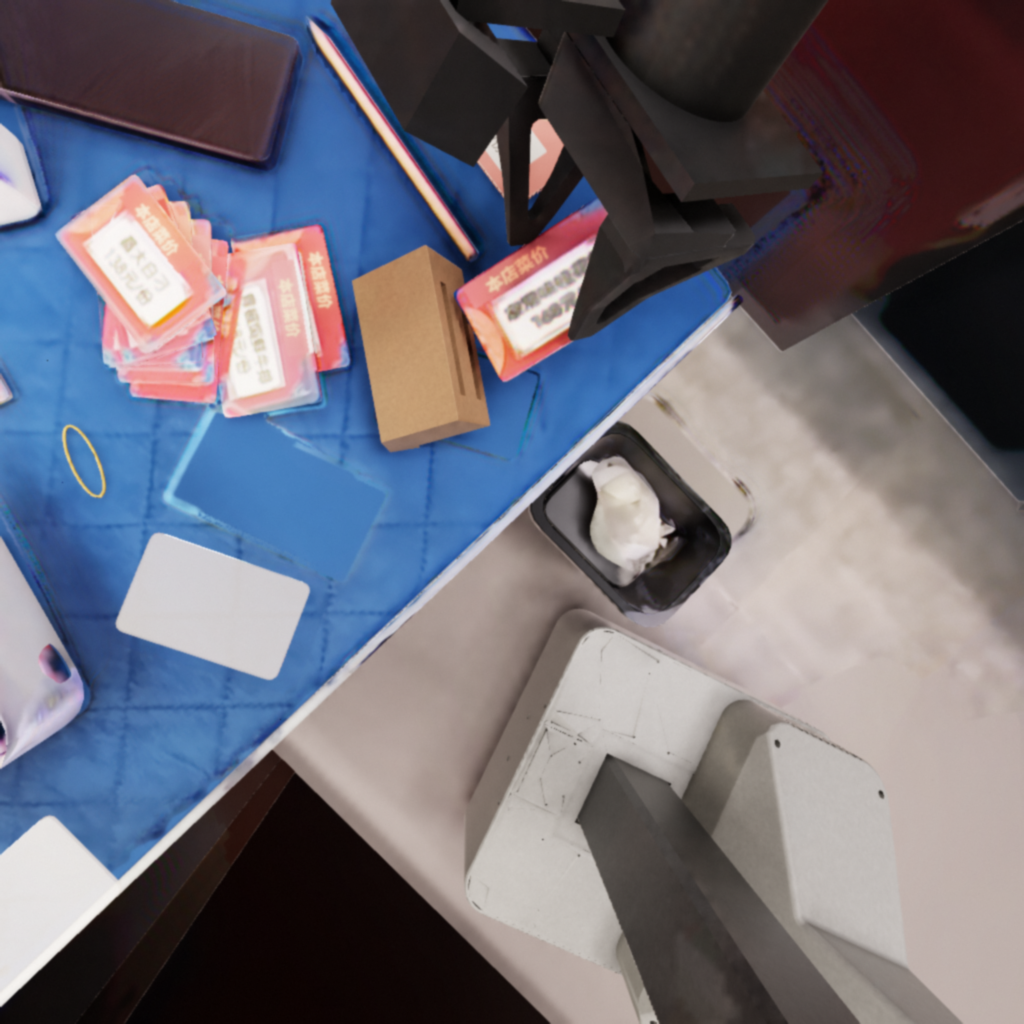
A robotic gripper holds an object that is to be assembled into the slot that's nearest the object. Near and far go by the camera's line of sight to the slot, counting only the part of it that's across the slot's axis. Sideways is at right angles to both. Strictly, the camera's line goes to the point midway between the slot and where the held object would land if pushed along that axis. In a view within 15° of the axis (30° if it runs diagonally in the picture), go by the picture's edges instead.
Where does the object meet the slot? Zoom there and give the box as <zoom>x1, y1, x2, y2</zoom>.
<zoom>350, 220, 570, 440</zoom>
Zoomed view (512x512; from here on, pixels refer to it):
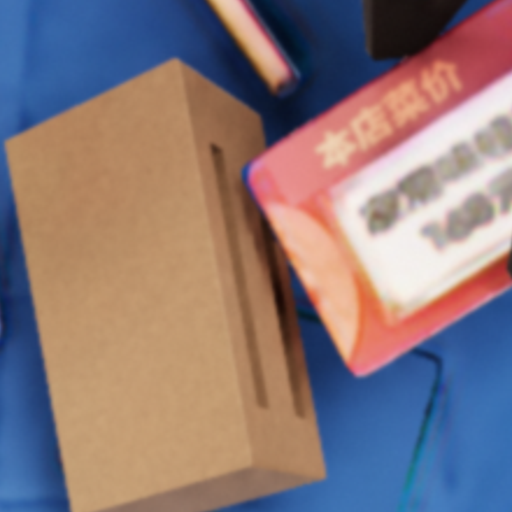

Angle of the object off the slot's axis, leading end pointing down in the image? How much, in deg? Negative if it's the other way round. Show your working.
Leading end at (295, 275)
50 mm back along its center line: (495, 147)
If it were straight, that would be at (508, 196)
The difference has a component of 51.7 px up in the image
At about 5.16 px/mm, that's 51.7 / 5.16 = 10.0 mm
Its rear end leans asin(10.0 / 50) = 12° that way, so its leading end points down in the image
Answer: 12

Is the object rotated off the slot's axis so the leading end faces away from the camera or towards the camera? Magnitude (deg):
Towards, 22 deg

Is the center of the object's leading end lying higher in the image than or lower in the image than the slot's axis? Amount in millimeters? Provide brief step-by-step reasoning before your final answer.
Leading end at (295, 275), slot at (239, 276)
Gap along the axis ≈ 11.8 mm
Pushed straight in, it lands at (250, 291)
Its miss has a component of 17.6 px down in the image
Scale that way ≈ 4.77 px/mm
Offset = 17.6 / 4.77 = 3.7 mm
Answer: Lower, 3.7 mm

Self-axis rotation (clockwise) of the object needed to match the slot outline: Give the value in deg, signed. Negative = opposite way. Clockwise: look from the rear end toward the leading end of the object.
-2
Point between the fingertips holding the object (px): (463, 160)
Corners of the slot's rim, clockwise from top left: (209, 142), (222, 149), (269, 409), (258, 406)
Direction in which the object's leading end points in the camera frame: [-0.86, 0.49, 0.15]
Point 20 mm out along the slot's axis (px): (318, 247)
